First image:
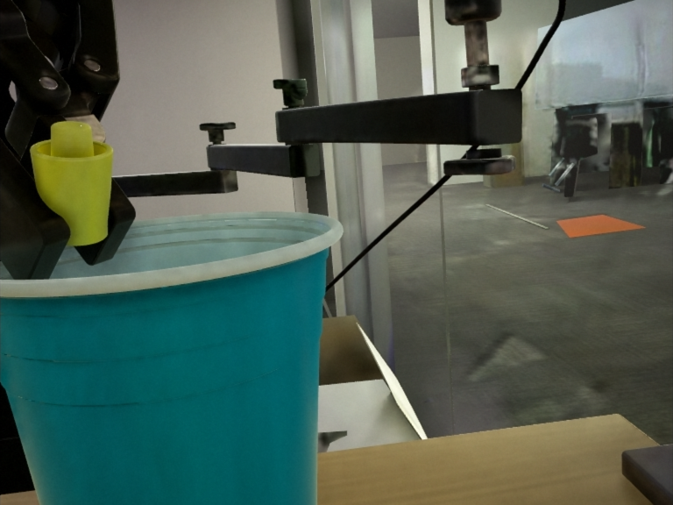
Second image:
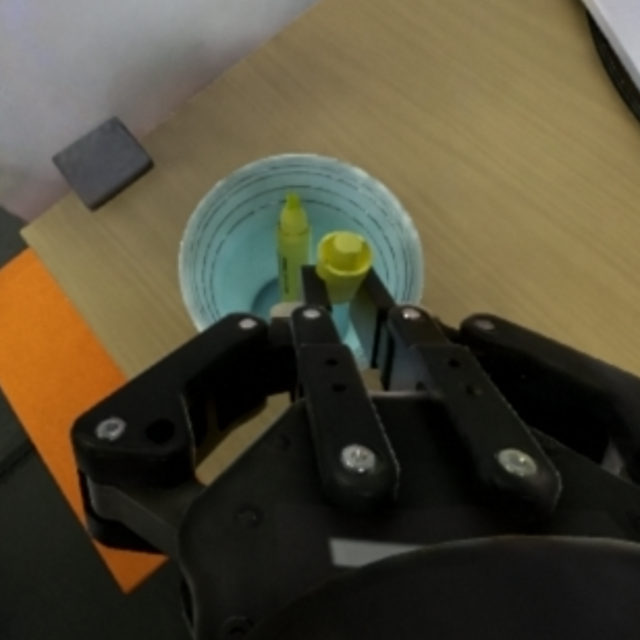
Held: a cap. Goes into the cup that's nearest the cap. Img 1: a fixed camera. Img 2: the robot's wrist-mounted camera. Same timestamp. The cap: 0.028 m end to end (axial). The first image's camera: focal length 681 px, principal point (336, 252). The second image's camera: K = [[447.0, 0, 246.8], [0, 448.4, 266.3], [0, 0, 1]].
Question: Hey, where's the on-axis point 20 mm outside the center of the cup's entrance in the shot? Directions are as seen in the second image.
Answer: (297, 239)
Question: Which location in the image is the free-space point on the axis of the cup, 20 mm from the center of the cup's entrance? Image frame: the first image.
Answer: (145, 161)
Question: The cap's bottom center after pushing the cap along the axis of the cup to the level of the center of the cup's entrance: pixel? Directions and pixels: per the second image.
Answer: (334, 290)
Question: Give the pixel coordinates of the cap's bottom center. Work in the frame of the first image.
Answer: (76, 234)
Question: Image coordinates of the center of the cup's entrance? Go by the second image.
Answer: (297, 258)
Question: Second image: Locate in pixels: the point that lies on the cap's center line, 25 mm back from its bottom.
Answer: (346, 247)
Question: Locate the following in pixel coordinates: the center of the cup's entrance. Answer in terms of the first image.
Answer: (155, 238)
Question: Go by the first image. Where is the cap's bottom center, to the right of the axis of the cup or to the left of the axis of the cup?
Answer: left
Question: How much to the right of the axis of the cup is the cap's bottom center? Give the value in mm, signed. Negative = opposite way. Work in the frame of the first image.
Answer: -19.0
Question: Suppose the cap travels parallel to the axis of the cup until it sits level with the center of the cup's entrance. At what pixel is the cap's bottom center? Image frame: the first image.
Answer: (78, 246)
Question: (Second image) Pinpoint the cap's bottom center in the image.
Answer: (335, 287)
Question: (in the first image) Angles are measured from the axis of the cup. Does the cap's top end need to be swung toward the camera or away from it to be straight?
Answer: The top end needs to be swung away from the camera.
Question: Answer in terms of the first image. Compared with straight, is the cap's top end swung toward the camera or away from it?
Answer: The top end is swung toward the camera.
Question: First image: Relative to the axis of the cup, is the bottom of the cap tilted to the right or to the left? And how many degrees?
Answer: left, 6°
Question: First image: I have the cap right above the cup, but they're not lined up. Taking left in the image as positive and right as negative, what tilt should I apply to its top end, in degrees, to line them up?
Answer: 6°
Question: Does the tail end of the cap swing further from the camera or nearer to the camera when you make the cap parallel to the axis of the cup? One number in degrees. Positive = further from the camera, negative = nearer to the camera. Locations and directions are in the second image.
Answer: -16
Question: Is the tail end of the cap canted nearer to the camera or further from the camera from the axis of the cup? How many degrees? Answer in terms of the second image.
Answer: further, 16°
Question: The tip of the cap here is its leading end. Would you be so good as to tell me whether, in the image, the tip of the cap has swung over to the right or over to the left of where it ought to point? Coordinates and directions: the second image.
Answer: It has swung 2° over to the left.
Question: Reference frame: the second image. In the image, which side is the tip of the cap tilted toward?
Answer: Left
